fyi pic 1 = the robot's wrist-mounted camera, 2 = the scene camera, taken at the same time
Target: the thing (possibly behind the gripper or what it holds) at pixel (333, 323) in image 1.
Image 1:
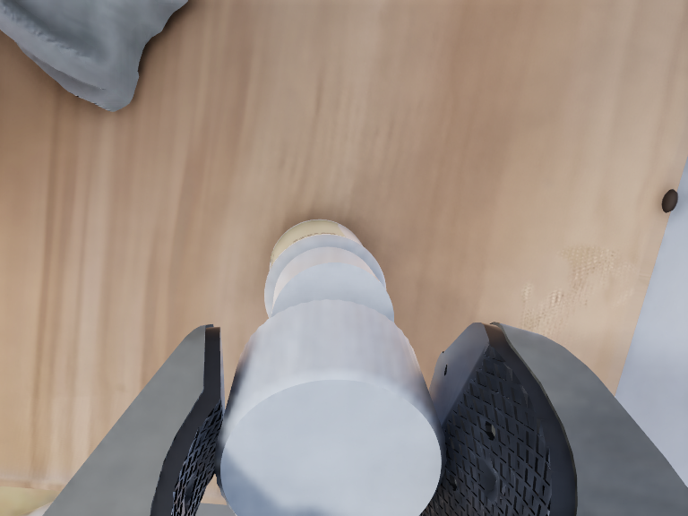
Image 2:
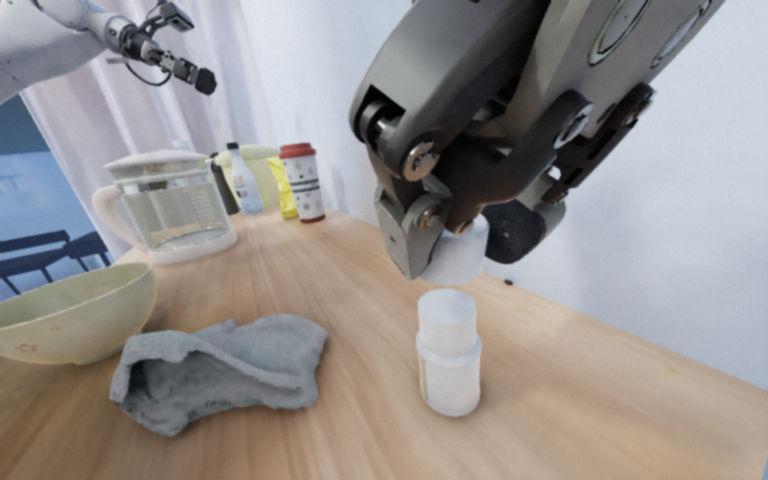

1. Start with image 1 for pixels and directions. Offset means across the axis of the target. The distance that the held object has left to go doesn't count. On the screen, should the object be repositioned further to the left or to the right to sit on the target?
It should be repositioned further to the right.
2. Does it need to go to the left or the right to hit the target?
right
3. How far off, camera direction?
1.5 mm too far from the camera.
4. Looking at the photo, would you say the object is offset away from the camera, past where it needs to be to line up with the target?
Yes
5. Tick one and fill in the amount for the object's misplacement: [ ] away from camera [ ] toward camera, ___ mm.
Away from camera, 1.5 mm
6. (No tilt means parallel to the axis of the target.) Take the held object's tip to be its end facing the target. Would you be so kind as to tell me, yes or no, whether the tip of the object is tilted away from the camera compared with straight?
No
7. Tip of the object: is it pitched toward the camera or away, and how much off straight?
Toward, 8.2°
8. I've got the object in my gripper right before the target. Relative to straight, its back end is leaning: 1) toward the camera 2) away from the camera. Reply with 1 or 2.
2
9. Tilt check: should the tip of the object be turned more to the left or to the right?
left
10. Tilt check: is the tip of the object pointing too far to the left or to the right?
right
